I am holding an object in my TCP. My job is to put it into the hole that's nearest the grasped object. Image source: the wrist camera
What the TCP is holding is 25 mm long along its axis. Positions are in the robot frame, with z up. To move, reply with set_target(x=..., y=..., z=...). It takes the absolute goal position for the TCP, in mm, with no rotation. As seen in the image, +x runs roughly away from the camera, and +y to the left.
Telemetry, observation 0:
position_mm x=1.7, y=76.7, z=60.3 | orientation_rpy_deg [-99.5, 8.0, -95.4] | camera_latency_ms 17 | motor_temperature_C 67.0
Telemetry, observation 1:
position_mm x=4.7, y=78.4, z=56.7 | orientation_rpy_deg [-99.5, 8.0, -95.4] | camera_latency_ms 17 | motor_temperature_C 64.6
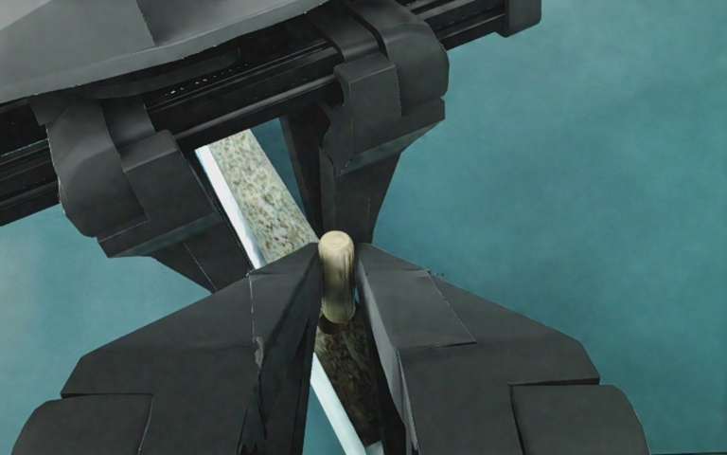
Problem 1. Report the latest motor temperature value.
64.6 C
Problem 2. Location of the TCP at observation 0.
x=1.7, y=76.7, z=60.3
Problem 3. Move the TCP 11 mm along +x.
set_target(x=15.7, y=78.4, z=56.7)
